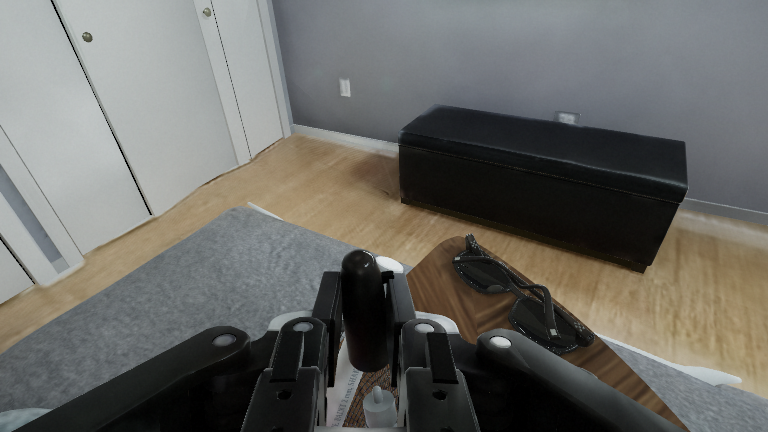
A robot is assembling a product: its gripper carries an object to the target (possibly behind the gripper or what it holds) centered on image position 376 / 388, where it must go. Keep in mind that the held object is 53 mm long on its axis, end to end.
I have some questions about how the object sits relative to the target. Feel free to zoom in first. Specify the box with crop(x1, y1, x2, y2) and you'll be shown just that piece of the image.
crop(300, 290, 440, 430)
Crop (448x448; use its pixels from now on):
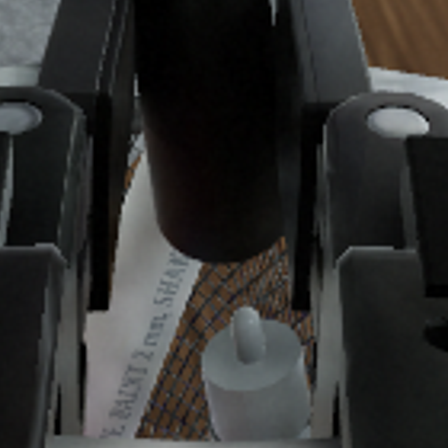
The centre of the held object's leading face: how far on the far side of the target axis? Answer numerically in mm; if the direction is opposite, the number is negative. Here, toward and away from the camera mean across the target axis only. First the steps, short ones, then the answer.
Lower end at [226, 202], target at [244, 315]
Gap along the axis ≈ 22.2 mm
Pushed straight on, it lands at [242, 302]
Its miss has a component of 13.5 px away from the camera
Scale that way ≈ 6.54 px/mm
Offset = 13.5 / 6.54 = 2.1 mm
Answer: 2.1
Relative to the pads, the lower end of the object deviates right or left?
right
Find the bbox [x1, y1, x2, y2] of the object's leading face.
[155, 145, 297, 265]
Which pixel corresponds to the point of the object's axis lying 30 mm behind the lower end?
[205, 39]
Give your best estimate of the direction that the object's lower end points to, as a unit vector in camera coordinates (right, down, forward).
[0.06, 0.83, 0.55]
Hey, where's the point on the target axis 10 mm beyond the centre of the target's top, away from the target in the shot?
[237, 272]
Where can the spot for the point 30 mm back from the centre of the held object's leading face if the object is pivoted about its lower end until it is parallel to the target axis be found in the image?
[199, 41]
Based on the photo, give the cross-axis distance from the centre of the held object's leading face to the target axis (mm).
2.1 mm
